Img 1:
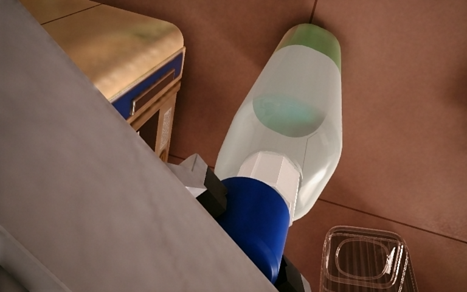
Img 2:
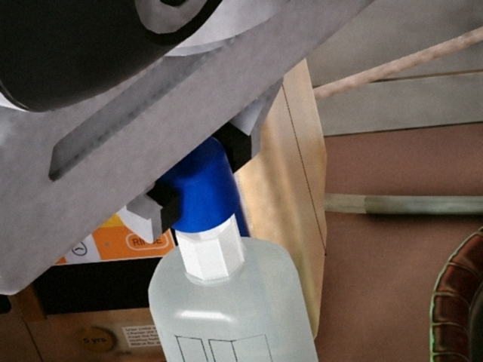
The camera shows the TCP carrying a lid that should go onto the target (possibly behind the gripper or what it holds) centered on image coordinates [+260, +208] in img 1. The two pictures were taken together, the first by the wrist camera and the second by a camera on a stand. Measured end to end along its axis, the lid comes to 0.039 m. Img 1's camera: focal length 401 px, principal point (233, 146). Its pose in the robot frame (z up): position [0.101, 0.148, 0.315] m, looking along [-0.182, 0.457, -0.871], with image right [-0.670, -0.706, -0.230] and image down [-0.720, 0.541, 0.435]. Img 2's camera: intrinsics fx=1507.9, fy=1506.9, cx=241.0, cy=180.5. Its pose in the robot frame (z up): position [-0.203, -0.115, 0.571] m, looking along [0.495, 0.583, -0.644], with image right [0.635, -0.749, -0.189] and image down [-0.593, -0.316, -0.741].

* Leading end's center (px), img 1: (246, 211)
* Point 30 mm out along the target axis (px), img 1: (241, 271)
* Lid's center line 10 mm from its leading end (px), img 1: (239, 231)
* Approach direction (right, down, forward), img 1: [0.23, -0.43, 0.87]
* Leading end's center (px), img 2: (202, 207)
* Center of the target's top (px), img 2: (204, 221)
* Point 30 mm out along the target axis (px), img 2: (187, 160)
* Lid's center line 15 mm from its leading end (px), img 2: (191, 176)
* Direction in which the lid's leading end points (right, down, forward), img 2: [0.26, 0.75, 0.61]
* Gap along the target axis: 3.3 mm
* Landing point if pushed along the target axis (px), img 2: (204, 213)
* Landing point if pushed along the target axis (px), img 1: (248, 206)

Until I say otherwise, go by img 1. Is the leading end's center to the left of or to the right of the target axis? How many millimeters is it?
4.0 mm left

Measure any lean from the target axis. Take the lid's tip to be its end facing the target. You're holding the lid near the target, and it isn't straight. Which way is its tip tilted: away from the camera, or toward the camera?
toward

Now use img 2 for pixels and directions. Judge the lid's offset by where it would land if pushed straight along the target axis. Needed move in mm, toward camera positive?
4.0 mm

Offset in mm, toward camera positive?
-4.0 mm
